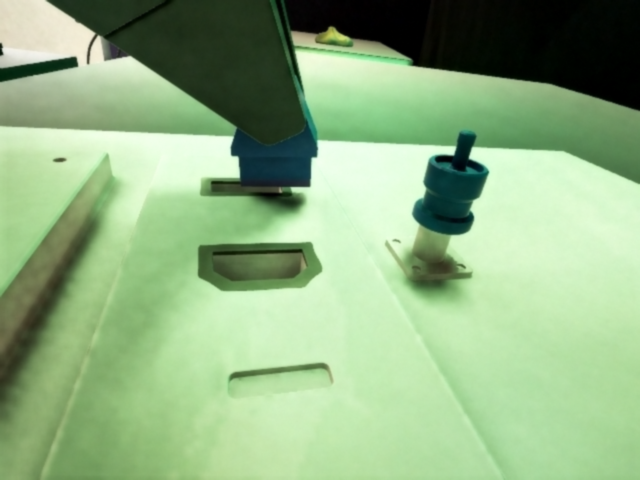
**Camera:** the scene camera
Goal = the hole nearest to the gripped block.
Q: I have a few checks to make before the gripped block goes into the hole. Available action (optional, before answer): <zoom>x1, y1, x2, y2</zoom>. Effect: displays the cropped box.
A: <zoom>190, 80, 390, 280</zoom>
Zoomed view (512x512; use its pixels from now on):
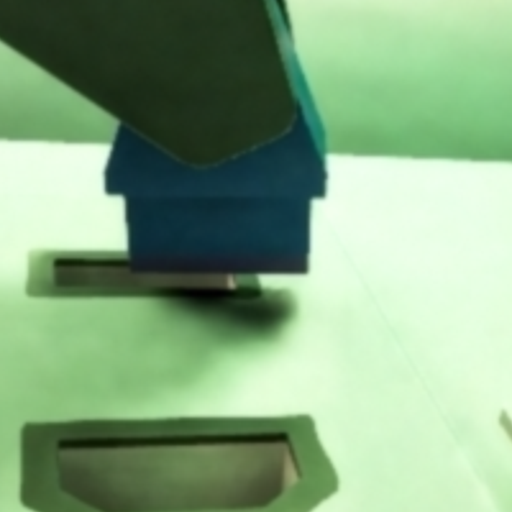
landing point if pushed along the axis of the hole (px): (220, 287)
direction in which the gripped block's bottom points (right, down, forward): [-0.04, 0.75, 0.66]
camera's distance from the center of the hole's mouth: 10.6 cm
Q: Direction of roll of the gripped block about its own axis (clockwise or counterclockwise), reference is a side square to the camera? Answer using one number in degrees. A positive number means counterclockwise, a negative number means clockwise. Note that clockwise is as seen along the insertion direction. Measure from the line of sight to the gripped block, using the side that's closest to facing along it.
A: -4.3
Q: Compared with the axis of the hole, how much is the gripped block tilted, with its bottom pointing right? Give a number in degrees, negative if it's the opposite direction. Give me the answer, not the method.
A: 5.0
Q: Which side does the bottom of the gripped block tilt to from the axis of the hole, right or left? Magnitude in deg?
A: 5.0° right
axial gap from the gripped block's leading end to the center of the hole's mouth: 3.6 mm
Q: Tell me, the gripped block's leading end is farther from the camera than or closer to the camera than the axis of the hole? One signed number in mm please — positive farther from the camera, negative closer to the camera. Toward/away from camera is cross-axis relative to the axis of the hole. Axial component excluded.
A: -2.7
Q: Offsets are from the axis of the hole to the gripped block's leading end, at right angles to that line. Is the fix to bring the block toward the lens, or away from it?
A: Away from the lens, 2.7 mm.
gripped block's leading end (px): (221, 256)
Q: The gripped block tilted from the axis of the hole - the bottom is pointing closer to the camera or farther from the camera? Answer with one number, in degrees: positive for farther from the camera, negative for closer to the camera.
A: 9.6
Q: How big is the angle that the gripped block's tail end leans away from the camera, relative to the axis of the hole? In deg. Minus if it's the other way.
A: -9.6
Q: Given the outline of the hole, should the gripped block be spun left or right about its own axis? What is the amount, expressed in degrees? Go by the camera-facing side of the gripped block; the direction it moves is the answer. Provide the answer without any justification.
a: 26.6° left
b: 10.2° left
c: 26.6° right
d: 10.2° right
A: d
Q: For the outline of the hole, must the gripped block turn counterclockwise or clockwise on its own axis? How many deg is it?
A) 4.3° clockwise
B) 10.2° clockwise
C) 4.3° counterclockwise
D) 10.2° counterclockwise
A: D
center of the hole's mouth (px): (145, 273)
